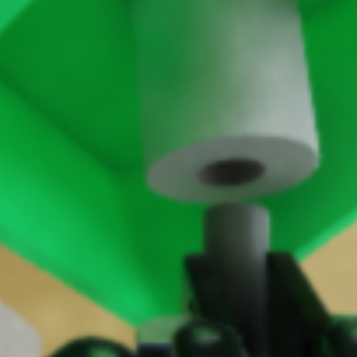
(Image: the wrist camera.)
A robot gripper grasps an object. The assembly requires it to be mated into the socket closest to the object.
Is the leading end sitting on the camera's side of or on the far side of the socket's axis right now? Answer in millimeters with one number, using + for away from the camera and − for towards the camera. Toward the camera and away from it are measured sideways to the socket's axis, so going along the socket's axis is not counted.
2.2

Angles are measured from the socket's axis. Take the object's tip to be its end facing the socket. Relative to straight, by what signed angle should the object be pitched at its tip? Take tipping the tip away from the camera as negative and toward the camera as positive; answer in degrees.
-5°

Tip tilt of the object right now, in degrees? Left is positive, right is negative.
-5°

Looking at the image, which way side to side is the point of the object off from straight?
Right

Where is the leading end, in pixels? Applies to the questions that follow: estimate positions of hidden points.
(234, 208)

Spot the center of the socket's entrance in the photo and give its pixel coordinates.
(230, 173)

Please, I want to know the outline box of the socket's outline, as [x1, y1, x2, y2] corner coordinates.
[195, 158, 265, 186]

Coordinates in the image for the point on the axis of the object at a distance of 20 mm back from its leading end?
(235, 289)

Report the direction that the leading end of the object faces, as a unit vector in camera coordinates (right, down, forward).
[0.01, -0.98, 0.18]

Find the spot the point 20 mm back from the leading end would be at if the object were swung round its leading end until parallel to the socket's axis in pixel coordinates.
(243, 287)

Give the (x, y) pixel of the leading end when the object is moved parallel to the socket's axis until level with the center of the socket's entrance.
(231, 176)
